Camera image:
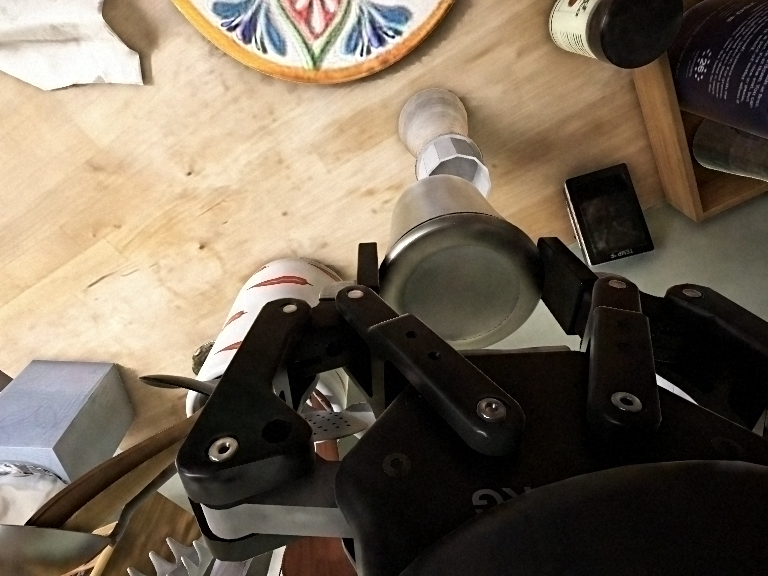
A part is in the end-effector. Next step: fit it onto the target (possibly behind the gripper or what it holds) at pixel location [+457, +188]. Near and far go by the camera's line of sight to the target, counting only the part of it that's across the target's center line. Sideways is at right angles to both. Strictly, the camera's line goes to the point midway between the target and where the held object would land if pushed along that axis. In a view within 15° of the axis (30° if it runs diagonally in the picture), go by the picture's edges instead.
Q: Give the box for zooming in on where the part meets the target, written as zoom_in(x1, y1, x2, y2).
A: zoom_in(320, 70, 600, 350)
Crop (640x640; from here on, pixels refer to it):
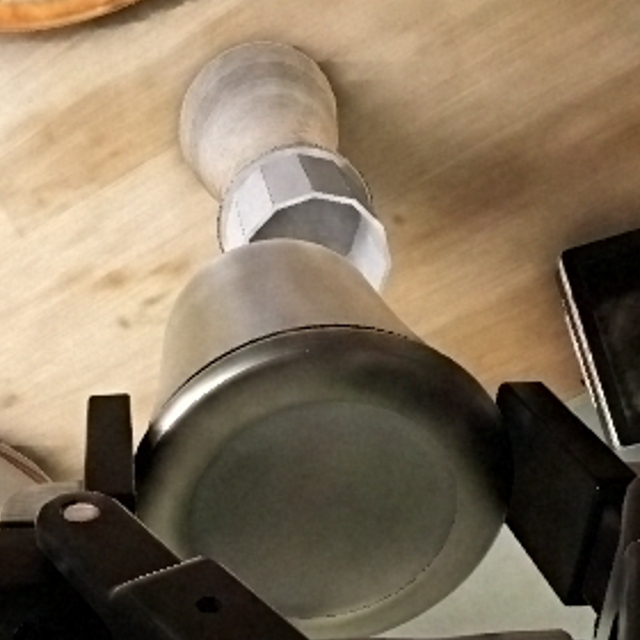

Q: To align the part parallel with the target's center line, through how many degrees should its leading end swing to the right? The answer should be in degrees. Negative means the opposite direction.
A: 1

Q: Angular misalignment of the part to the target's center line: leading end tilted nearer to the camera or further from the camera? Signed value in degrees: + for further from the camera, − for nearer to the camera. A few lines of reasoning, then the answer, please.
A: Leading end at (272, 343)
50 mm back along its center line: (308, 474)
If it were straight, that would be at (302, 463)
The difference has a component of 12.4 px further from the camera
At about 4.77 px/mm, that's 12.4 / 4.77 = 2.6 mm
Its tail end leans asin(2.6 / 50) = 3° that way, so its leading end points nearer to the camera
=> -3

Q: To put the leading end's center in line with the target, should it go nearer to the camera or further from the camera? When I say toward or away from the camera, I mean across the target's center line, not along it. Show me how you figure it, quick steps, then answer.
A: Leading end at (272, 343), target at (313, 270)
Gap along the axis ≈ 60.3 mm
Pushed straight on, it lands at (248, 250)
Its miss has a component of 41.2 px nearer to the camera
Scale that way ≈ 3.49 px/mm
Offset = 41.2 / 3.49 = 11.8 mm
=> Further

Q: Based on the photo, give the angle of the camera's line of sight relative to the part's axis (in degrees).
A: 28°

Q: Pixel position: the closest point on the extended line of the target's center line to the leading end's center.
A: (351, 367)
